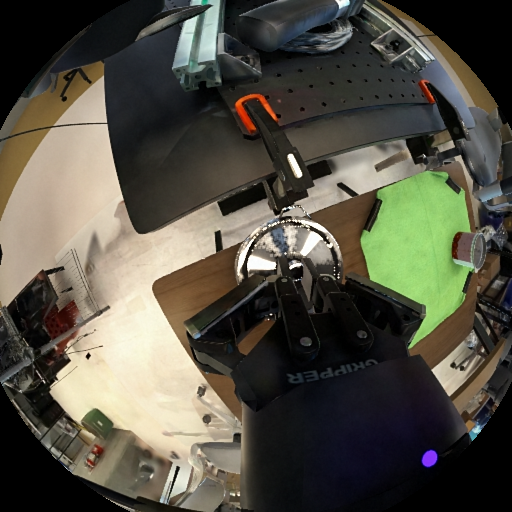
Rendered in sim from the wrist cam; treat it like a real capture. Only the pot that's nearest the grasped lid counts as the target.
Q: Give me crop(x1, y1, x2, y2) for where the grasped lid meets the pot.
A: crop(210, 160, 400, 350)
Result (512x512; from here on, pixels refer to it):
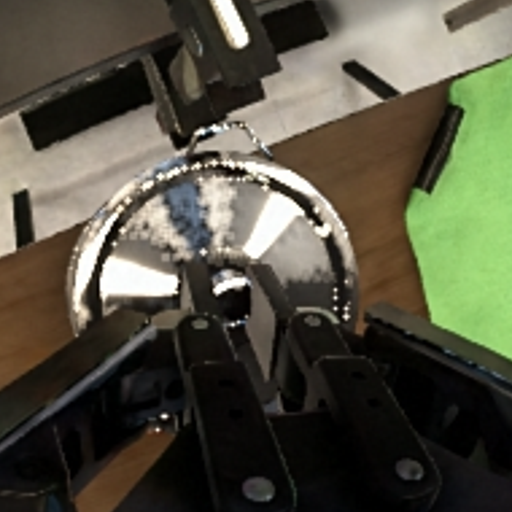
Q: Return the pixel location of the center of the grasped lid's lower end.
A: (222, 297)
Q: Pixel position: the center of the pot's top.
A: (186, 292)
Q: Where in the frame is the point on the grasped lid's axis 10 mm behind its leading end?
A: (228, 298)
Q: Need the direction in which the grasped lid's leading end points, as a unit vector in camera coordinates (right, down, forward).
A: [0.01, 0.03, 1.00]
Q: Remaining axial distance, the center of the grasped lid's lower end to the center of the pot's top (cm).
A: Can't tell exactly when looking along the axis: roughly 2.2 to 4.5 cm. A look from the side would settle it.
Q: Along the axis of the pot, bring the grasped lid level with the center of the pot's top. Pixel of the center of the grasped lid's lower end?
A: (205, 274)
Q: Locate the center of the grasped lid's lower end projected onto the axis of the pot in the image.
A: (199, 319)
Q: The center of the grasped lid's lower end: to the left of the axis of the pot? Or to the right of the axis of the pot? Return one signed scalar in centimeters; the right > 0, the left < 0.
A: 0.7
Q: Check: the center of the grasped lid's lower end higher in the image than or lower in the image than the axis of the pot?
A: higher
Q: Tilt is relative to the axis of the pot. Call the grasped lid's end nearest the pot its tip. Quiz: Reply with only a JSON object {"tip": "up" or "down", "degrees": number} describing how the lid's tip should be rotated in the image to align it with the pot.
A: {"tip": "up", "degrees": 10.7}
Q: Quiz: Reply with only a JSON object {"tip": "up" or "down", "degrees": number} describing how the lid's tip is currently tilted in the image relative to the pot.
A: {"tip": "down", "degrees": 10.7}
